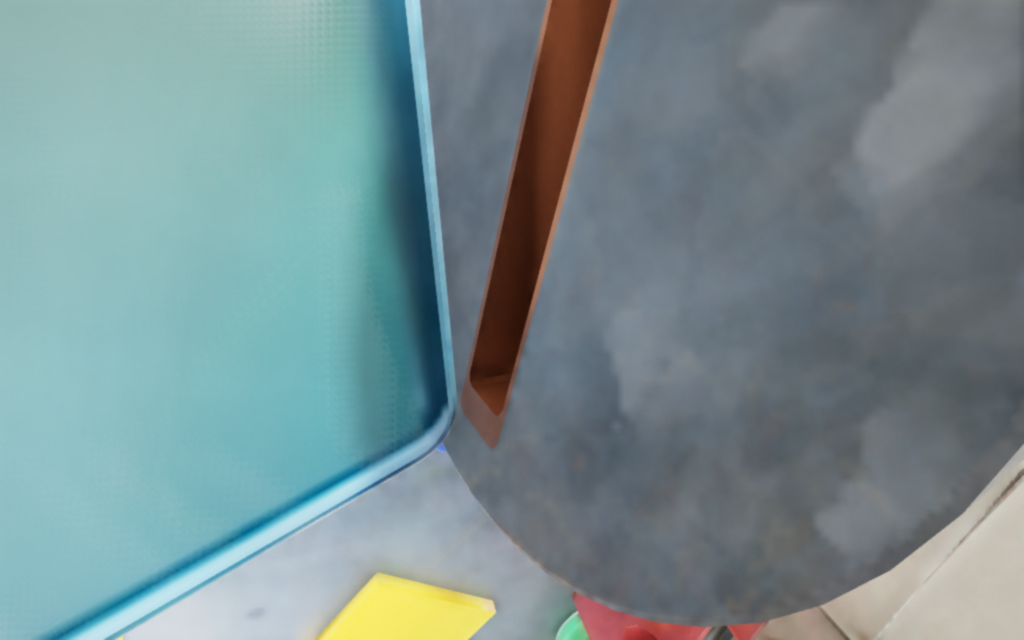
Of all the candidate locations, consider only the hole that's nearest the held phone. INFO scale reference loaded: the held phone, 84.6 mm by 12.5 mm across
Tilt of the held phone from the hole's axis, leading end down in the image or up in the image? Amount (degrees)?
Up, 17 degrees
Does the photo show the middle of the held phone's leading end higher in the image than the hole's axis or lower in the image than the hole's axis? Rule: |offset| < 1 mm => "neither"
Lower
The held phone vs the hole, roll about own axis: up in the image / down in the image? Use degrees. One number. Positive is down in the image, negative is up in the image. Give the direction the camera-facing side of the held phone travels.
-1
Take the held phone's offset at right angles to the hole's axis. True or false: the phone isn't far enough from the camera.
True
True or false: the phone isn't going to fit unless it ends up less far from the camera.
False
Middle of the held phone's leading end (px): (422, 211)
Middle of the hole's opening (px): (531, 201)
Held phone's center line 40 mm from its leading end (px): (80, 312)
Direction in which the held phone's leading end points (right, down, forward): [0.78, -0.37, 0.51]
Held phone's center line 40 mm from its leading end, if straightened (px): (44, 196)
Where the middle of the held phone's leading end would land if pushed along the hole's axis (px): (546, 216)
